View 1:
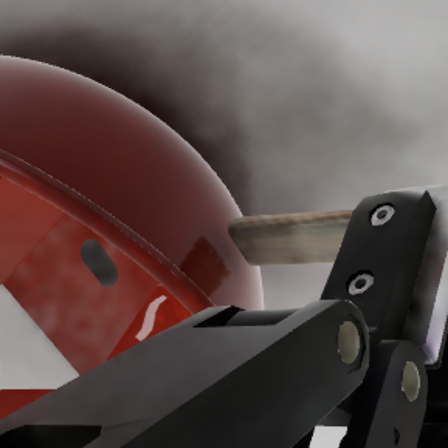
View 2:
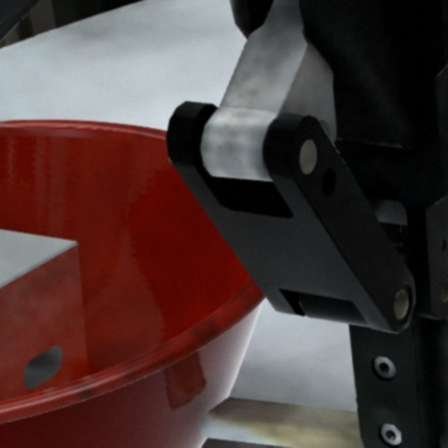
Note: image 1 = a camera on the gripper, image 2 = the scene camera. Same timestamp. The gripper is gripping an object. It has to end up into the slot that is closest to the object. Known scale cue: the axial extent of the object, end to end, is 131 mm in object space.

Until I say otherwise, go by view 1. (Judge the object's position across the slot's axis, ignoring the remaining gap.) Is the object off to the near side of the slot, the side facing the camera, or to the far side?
far
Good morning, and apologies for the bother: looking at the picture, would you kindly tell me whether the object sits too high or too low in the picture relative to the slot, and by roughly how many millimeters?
Too high, by 0.9 mm
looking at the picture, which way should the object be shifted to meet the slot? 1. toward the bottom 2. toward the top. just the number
1
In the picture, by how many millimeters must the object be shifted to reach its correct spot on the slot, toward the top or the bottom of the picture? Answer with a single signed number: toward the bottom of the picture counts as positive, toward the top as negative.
+0.9 mm
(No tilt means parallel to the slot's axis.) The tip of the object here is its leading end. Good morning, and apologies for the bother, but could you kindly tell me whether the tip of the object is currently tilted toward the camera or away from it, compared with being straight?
Away
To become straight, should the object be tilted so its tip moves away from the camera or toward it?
It should be tilted so its tip moves toward the camera.
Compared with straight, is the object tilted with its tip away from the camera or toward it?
It's tilted with its tip away from the camera.
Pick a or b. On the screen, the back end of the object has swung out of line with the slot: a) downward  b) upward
a
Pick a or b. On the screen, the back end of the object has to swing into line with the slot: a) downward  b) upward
b
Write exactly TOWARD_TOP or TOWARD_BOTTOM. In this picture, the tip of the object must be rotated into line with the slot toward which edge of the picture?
TOWARD_BOTTOM
